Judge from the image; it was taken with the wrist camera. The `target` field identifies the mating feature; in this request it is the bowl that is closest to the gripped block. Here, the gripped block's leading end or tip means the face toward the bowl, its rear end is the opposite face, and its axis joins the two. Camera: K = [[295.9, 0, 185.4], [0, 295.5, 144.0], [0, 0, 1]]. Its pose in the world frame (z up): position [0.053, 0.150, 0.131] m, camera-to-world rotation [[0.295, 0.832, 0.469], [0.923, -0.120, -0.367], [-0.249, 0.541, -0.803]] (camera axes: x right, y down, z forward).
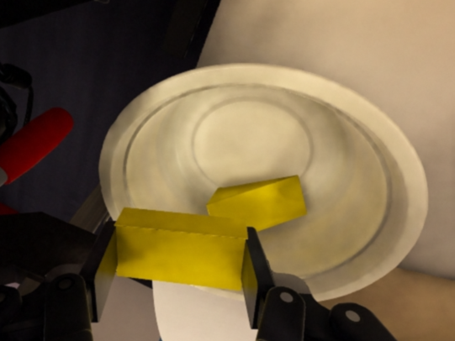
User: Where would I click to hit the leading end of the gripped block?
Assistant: x=182, y=237

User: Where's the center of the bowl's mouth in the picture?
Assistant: x=240, y=216

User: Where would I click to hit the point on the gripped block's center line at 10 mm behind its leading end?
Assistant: x=180, y=251

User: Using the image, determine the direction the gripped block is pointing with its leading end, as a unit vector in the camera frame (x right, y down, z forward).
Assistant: [0.11, -0.35, 0.93]

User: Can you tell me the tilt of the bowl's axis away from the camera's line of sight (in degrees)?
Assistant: 47°

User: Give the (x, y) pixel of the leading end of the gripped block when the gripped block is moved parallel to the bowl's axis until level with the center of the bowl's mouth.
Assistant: x=188, y=218

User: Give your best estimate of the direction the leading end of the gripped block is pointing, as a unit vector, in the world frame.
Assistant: [0.17, -0.20, -0.97]

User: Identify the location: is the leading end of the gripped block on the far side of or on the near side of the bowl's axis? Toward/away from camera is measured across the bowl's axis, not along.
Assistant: far side

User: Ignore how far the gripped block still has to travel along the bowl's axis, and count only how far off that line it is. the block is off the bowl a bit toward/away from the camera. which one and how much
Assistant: away, 11 mm

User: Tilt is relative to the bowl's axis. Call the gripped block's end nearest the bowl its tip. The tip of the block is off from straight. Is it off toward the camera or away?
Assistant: away

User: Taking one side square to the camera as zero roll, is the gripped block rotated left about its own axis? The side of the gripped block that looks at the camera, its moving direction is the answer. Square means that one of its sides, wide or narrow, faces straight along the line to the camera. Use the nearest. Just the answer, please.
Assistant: yes

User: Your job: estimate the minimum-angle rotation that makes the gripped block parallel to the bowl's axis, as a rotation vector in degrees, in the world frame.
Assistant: [11, 10, 0]

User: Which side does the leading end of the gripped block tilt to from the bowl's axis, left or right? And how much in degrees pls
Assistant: left, 6°

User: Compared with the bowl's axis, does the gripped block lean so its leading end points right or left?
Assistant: left

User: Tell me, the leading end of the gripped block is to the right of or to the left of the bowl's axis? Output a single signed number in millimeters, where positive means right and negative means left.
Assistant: -25

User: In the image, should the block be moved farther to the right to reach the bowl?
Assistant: Yes

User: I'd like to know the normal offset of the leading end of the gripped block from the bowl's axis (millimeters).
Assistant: 28 mm
